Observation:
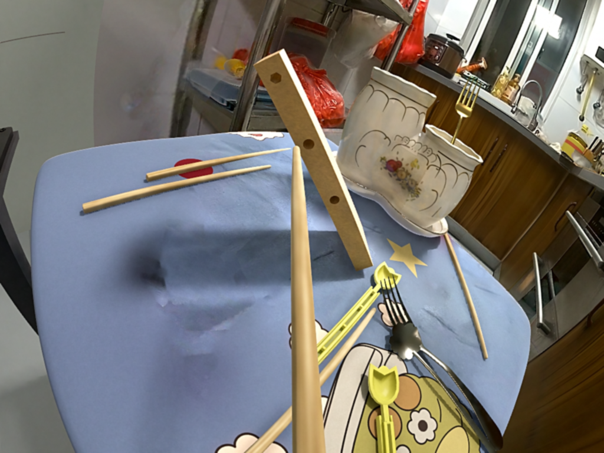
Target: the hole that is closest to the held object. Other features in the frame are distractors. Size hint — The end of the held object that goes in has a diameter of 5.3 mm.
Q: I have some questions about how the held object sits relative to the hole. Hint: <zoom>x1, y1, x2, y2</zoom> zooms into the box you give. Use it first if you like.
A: <zoom>250, 80, 350, 180</zoom>
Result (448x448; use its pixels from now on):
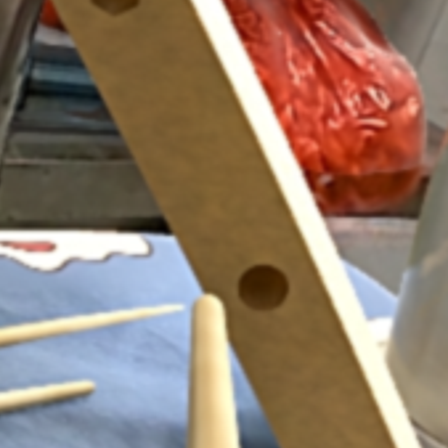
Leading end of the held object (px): (207, 305)
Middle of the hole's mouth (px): (263, 288)
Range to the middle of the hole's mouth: 17.4 cm
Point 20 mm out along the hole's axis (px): (269, 348)
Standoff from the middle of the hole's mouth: 16 mm
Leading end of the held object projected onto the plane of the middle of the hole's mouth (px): (207, 259)
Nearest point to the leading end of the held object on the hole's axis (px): (268, 335)
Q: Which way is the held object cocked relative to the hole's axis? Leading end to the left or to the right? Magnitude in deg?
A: 0.8° left
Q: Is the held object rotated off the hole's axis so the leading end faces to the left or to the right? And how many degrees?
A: 0.8° left
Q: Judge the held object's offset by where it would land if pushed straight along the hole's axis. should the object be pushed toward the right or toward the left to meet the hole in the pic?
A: toward the right
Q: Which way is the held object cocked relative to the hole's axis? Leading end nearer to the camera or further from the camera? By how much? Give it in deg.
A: 0.5° nearer
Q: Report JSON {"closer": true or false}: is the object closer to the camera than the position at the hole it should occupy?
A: {"closer": true}
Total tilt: 1.0°
